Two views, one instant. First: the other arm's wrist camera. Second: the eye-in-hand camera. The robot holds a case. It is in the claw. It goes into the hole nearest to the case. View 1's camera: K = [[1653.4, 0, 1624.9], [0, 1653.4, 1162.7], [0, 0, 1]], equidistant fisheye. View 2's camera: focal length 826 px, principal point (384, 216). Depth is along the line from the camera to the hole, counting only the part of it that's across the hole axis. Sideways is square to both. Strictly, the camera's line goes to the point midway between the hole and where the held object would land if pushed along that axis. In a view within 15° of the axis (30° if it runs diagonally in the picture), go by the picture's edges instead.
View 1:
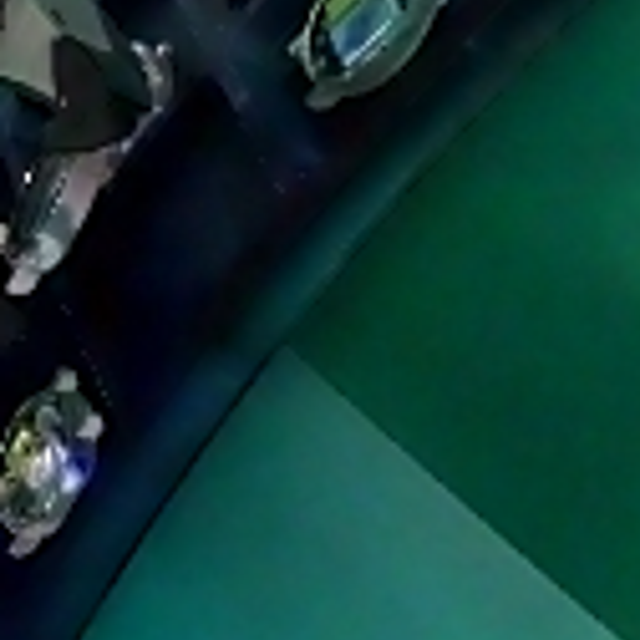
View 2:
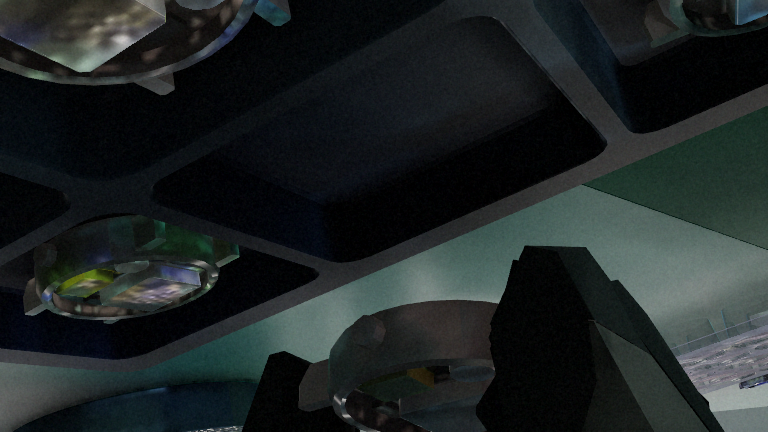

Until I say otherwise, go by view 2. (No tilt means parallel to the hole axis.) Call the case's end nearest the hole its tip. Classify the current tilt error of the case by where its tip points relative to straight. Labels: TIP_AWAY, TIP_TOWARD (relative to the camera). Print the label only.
TIP_AWAY
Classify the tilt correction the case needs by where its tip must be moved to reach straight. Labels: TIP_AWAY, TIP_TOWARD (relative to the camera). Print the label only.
TIP_TOWARD
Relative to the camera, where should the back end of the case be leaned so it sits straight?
Away from the camera
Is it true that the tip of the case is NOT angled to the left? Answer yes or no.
yes
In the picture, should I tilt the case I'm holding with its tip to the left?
Yes
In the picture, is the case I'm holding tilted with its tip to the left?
No
